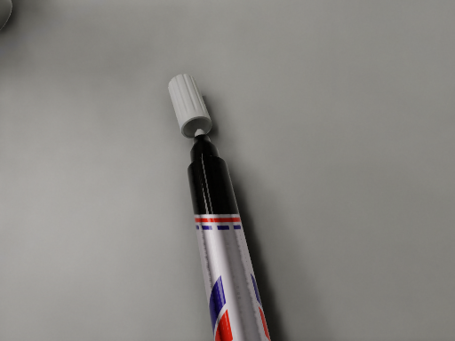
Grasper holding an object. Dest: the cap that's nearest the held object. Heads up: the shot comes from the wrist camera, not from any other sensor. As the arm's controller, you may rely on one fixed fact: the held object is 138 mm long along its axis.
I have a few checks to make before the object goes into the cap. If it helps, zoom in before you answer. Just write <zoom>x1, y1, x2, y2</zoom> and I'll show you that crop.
<zoom>150, 100, 250, 200</zoom>
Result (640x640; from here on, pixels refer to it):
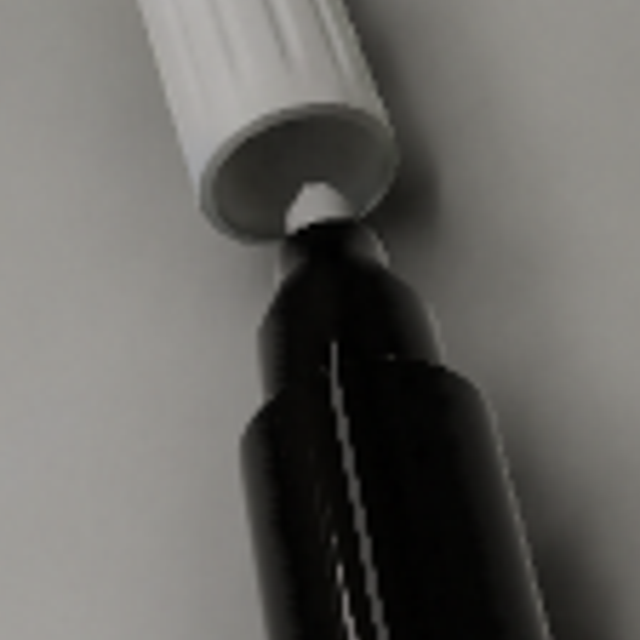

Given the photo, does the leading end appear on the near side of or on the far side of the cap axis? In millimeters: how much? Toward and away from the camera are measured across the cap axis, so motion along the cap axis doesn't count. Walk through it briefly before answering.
Leading end at (314, 188), cap at (299, 179)
Gap along the axis ≈ 3.4 mm
Pushed straight in, it lands at (301, 150)
Its miss has a component of 27.2 px to the near side
Scale that way ≈ 10.36 px/mm
Offset = 27.2 / 10.36 = 2.6 mm
Final answer: 2.6 mm to the near side

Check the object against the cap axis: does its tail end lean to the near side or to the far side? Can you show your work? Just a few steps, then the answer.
Leading end at (314, 188)
30 mm back along its center line: (391, 562)
If it were straight, that would be at (446, 570)
The difference has a component of 22.3 px to the near side
At about 9.42 px/mm, that's 22.3 / 9.42 = 2.4 mm
Its tail end leans asin(2.4 / 30) = 5° that way, so its leading end points to the far side
Final answer: near side

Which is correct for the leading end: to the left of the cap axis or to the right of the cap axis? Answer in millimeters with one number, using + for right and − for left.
+0.7

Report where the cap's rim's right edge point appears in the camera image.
(384, 151)

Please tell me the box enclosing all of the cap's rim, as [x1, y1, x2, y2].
[211, 115, 385, 241]

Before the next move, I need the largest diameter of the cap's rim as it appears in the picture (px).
178

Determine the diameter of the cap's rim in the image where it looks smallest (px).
117

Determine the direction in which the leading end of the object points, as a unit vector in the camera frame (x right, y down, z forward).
[-0.19, -0.76, 0.62]

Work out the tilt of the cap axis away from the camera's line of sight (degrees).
49

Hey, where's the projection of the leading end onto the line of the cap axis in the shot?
(312, 217)

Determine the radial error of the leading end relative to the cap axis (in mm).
2.7
